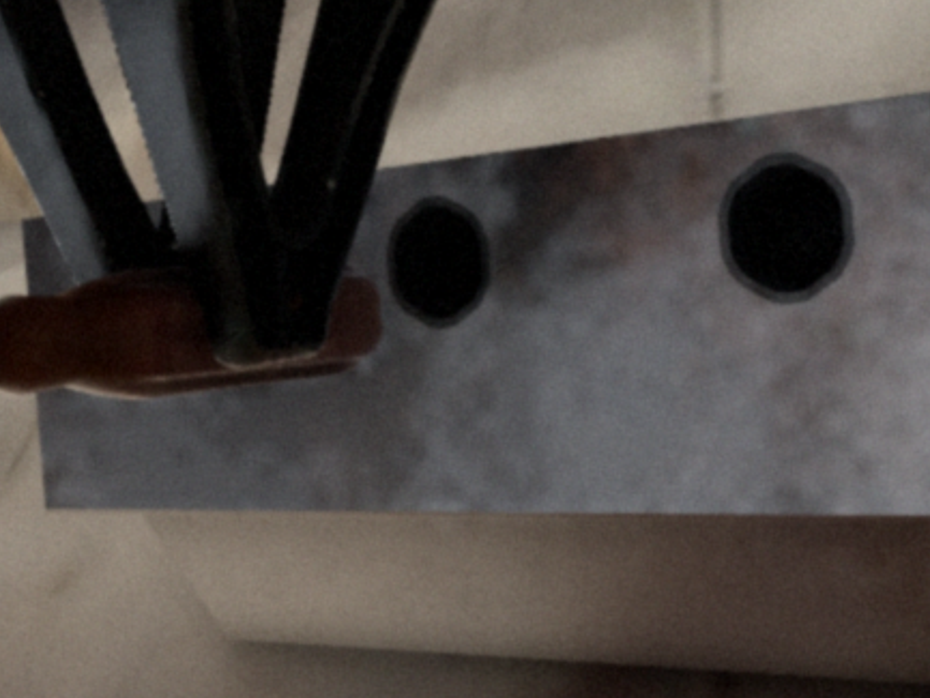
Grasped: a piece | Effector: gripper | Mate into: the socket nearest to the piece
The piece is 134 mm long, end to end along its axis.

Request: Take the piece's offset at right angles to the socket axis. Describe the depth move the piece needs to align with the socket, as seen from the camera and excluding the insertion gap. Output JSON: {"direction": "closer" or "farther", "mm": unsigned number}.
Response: {"direction": "closer", "mm": 4}
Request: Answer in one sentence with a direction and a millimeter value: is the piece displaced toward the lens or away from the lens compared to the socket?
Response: It is displaced 4 mm away from the lens.
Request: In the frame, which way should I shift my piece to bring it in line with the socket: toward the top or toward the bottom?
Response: top
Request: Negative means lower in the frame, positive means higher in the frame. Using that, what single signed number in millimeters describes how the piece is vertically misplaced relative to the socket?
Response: -6 mm
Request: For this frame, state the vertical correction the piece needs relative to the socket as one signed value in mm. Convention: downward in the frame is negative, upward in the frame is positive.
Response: +6 mm
